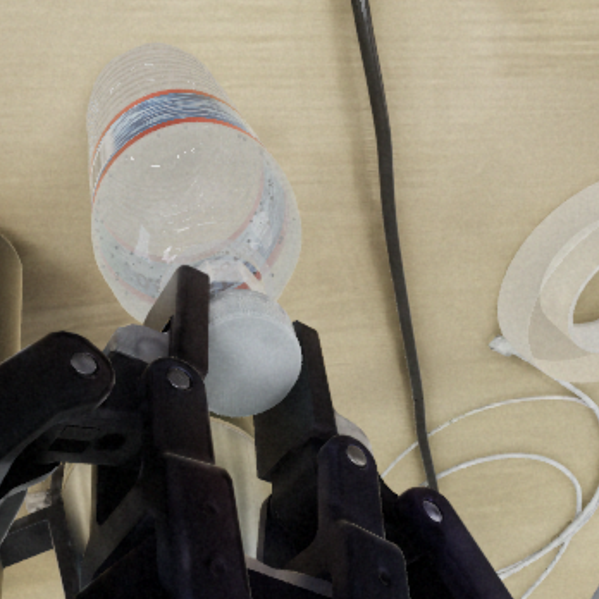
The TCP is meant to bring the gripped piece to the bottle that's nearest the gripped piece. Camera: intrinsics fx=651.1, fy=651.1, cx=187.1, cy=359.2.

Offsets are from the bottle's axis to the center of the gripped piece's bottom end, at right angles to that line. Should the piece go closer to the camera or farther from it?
Closer

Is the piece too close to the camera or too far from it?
Too far

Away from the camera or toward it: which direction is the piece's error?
Away from the camera.

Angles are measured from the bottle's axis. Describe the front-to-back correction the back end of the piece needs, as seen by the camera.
Leaning away from the camera

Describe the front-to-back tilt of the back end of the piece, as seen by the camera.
Leaning toward the camera

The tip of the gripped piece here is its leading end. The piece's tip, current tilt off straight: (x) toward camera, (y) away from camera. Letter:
y
